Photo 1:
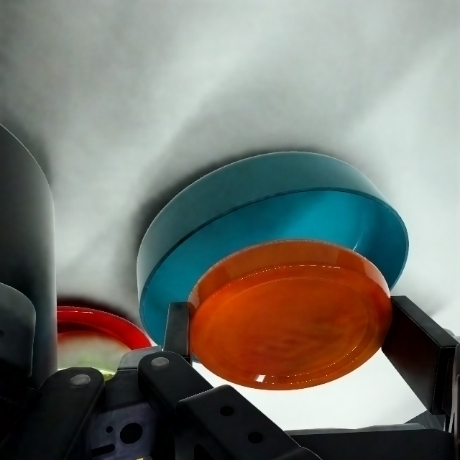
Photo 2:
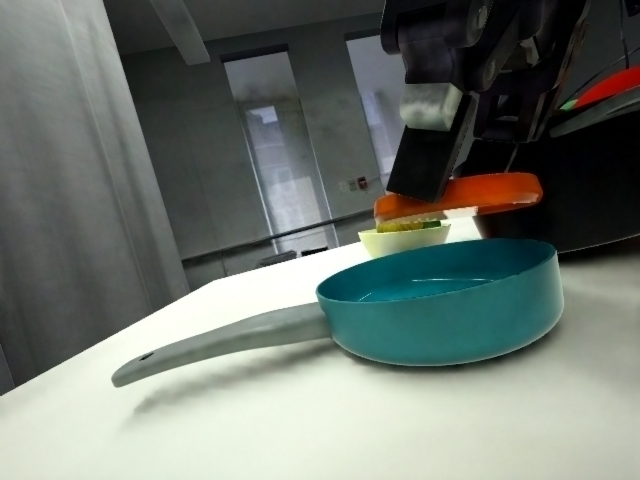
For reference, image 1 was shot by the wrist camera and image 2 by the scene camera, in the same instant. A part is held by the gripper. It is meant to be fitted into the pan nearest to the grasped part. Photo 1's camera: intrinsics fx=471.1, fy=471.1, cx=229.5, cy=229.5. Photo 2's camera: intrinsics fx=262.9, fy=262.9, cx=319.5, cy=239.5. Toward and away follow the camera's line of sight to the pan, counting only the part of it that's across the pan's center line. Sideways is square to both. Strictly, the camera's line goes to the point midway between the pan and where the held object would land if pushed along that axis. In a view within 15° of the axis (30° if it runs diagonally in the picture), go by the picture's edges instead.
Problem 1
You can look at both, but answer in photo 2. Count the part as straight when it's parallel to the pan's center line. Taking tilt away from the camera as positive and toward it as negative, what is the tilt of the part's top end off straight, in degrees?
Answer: +7°
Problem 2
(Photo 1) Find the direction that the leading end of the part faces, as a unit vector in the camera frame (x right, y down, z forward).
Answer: [-0.07, -0.66, 0.75]
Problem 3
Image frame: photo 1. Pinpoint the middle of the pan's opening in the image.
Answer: (277, 292)
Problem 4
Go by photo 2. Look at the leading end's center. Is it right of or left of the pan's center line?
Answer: Right
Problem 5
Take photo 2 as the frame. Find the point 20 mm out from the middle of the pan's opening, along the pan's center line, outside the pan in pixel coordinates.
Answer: (409, 228)
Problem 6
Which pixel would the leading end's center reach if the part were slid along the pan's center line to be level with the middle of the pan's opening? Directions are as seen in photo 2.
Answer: (459, 257)
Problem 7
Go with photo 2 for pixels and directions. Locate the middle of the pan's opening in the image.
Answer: (417, 264)
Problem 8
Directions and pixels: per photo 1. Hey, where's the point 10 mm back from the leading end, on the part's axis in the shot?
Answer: (289, 333)
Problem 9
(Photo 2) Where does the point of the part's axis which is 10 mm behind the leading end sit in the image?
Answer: (446, 195)
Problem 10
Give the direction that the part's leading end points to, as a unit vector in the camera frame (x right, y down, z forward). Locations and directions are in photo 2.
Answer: [0.10, 0.99, -0.03]
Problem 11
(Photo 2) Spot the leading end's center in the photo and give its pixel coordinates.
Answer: (449, 215)
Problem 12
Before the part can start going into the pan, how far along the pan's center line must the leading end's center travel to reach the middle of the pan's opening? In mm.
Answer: 22.0 mm
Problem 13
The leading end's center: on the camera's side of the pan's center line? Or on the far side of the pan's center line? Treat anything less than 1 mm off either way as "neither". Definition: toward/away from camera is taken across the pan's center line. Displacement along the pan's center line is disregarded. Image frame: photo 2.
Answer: Camera's side
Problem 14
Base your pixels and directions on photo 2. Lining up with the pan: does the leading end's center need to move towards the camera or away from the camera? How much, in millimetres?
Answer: 1.7 mm away
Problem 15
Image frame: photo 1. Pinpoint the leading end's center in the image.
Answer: (284, 310)
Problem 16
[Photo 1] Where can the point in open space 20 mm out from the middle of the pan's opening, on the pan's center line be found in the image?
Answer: (292, 332)
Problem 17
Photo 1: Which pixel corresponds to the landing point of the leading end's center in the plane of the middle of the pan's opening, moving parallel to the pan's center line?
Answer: (267, 264)
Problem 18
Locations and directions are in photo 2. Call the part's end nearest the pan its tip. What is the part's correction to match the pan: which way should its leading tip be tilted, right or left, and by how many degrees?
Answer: Right, 7 degrees
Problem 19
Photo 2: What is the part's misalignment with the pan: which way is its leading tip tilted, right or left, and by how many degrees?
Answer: Left, 7 degrees
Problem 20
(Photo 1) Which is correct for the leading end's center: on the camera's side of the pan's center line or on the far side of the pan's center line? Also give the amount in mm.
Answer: 20.3 mm to the camera's side
